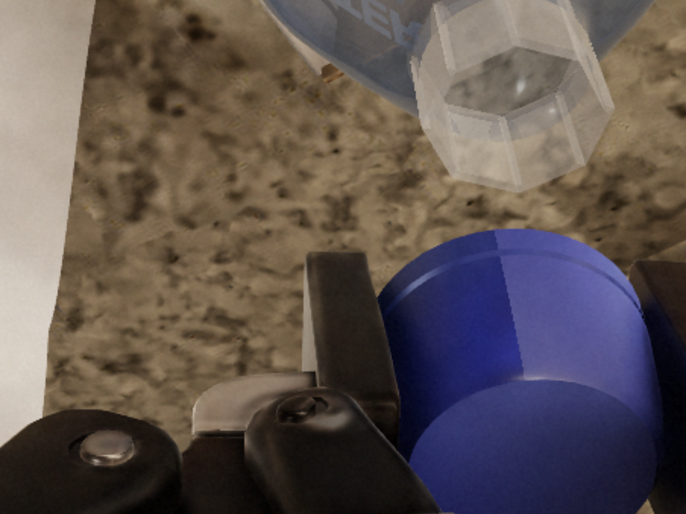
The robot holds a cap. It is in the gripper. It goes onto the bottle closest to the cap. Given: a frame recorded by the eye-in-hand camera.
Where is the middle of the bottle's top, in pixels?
[517, 117]
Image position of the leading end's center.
[501, 337]
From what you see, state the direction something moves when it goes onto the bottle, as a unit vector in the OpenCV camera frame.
[0.00, -0.57, 0.82]
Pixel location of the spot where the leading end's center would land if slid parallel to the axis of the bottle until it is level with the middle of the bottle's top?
[458, 123]
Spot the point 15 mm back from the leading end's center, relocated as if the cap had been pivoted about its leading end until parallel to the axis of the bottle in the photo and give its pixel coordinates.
[521, 437]
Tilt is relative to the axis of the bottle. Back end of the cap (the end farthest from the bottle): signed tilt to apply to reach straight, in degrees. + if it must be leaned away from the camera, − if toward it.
4°
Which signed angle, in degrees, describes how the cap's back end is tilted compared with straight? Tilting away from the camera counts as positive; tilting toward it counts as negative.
-4°
